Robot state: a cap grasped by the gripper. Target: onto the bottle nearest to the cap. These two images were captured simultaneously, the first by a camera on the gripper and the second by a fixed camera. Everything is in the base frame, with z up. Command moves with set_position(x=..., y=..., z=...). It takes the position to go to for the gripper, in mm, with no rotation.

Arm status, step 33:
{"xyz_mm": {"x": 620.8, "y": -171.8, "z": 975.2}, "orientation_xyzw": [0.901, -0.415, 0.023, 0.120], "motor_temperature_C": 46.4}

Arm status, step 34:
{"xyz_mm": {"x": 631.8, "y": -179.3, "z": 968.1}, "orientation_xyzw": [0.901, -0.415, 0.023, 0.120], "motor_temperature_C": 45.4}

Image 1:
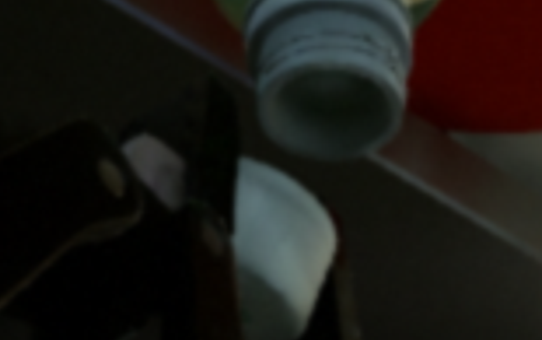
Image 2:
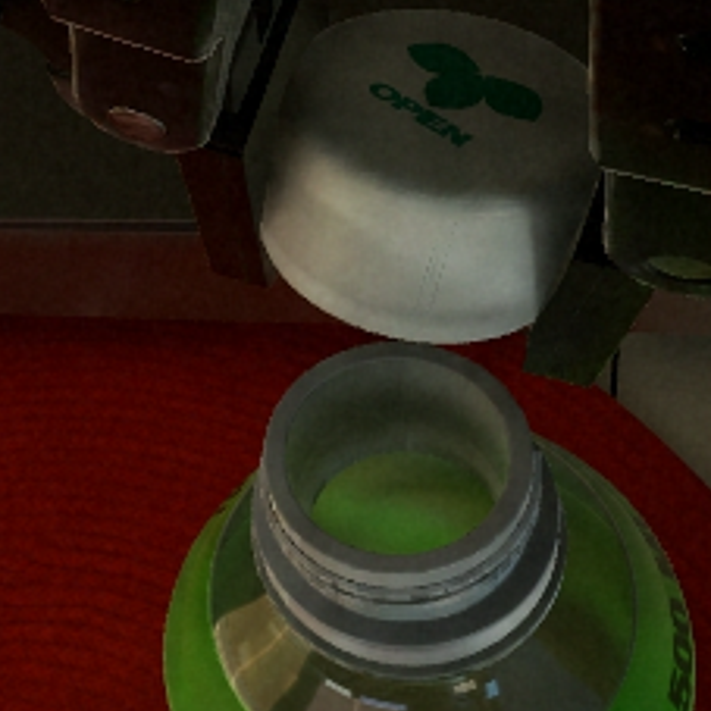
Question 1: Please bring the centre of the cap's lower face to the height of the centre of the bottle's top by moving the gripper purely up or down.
set_position(x=631.8, y=-179.3, z=958.3)
